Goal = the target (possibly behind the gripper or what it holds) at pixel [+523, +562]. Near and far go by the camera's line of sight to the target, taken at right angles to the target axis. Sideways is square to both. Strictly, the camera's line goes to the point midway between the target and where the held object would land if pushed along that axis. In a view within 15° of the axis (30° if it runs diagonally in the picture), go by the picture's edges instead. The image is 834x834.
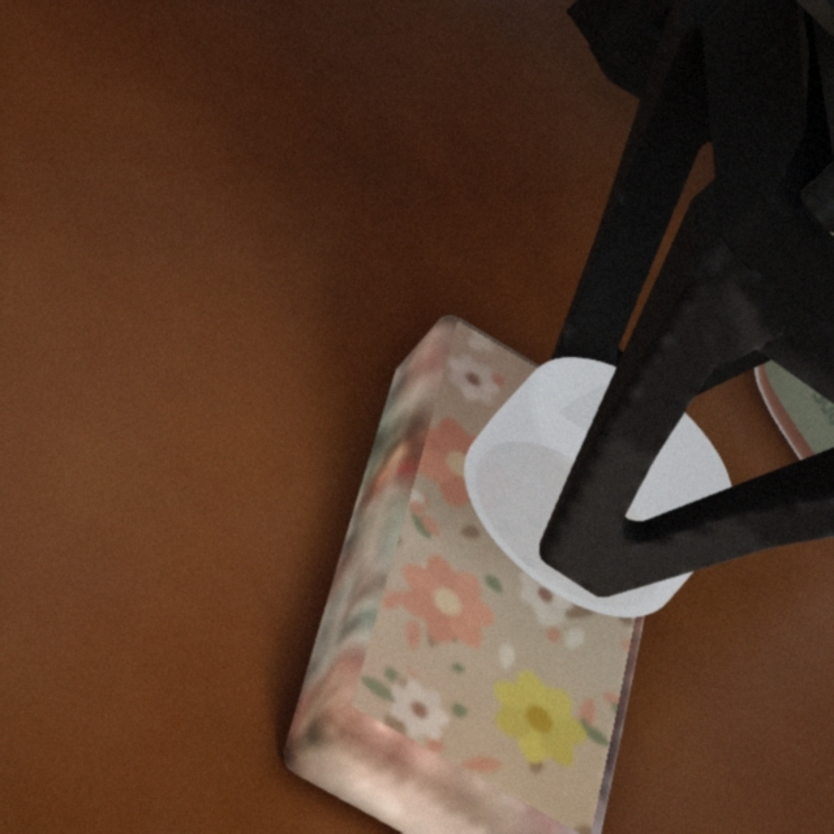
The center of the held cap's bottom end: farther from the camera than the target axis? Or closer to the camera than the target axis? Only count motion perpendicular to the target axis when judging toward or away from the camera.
Closer
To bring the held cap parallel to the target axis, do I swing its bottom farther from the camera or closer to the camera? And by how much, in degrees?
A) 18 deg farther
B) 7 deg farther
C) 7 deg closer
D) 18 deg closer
B
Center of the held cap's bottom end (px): [569, 522]
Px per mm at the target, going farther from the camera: 3.6
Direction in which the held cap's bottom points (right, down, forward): [-0.51, 0.68, 0.53]
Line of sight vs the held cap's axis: 59 deg
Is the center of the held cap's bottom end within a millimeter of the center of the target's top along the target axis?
No
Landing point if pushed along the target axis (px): [510, 582]
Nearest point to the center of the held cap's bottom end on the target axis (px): [582, 502]
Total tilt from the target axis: 9 deg
